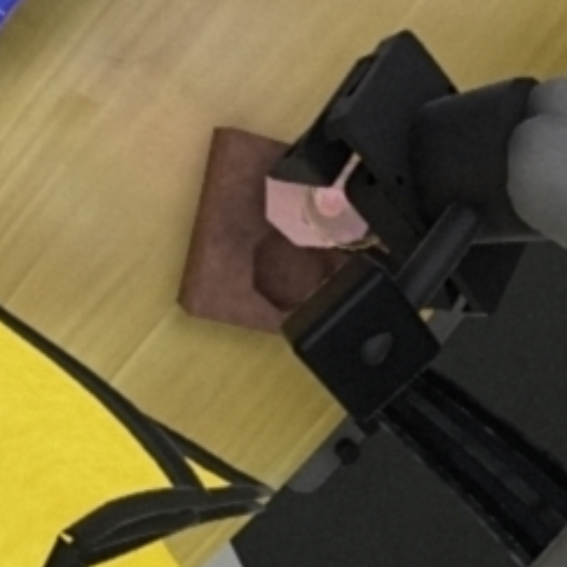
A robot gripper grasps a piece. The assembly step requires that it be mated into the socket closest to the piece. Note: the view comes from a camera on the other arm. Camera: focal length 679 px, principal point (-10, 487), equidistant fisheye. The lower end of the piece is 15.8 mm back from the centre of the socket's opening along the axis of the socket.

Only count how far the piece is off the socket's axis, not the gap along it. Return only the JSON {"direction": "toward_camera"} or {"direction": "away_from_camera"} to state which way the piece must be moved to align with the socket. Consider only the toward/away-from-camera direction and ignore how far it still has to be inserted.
{"direction": "away_from_camera"}

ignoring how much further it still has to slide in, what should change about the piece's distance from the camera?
make it farther

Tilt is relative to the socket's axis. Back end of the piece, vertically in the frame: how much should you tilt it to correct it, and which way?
4°, down

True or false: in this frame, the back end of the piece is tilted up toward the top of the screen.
True

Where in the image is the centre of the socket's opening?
(293, 266)

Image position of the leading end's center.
(304, 198)

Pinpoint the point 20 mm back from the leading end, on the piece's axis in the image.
(323, 200)

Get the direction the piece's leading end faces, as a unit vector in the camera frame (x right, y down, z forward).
[-0.02, -0.43, 0.90]

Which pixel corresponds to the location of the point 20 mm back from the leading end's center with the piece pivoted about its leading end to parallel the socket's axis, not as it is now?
(321, 203)

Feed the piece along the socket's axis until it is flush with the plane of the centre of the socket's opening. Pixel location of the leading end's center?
(292, 195)
